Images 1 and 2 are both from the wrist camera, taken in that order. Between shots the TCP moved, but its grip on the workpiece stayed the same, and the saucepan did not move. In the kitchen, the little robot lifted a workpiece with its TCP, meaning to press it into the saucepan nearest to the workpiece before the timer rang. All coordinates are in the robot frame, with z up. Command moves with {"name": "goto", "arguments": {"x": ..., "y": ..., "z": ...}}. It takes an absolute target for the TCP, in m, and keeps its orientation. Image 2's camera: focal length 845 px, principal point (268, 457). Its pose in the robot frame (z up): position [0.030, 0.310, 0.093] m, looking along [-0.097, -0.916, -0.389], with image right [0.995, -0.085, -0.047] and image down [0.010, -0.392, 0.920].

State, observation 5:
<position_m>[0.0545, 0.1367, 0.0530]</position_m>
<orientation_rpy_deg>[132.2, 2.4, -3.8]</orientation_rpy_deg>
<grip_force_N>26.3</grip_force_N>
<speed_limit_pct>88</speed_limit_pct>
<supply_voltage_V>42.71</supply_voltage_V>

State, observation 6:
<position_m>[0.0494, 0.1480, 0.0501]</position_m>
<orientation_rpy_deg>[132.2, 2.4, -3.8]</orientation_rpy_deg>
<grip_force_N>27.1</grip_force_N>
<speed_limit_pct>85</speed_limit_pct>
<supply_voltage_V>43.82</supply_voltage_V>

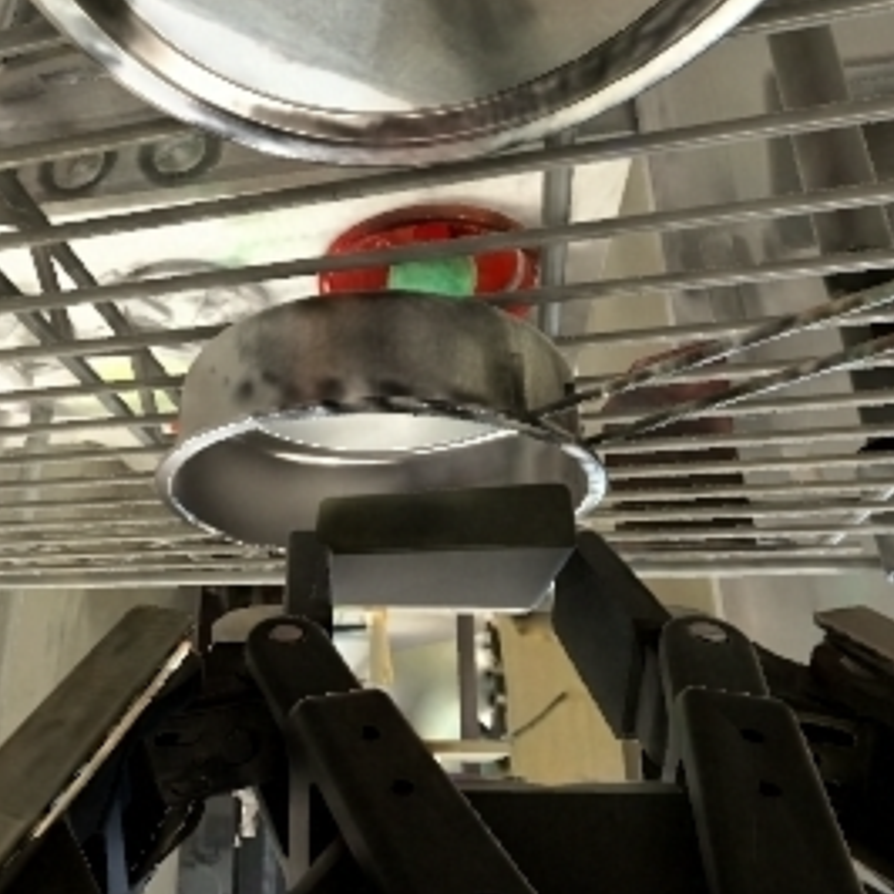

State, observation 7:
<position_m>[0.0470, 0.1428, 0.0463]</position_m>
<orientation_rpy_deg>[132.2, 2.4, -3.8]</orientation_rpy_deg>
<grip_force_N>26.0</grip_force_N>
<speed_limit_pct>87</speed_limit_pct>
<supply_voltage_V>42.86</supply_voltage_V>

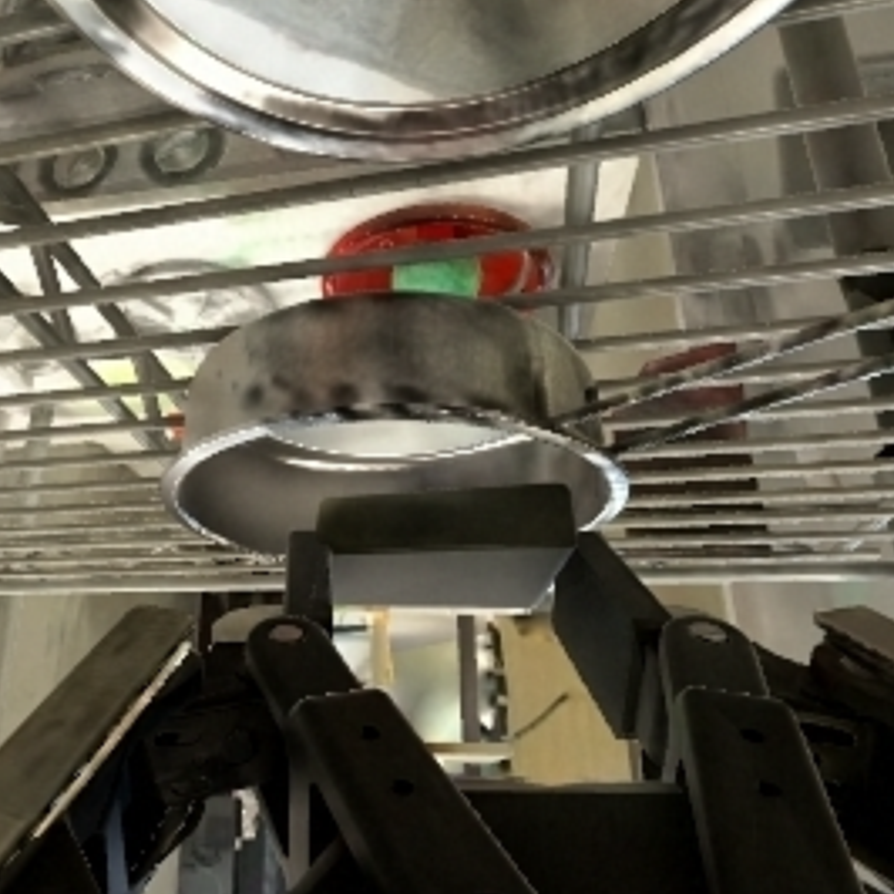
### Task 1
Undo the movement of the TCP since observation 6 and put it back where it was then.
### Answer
{"name": "goto", "arguments": {"x": 0.0494, "y": 0.1480, "z": 0.0501}}
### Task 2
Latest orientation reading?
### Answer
[132.2, 2.4, -3.8]
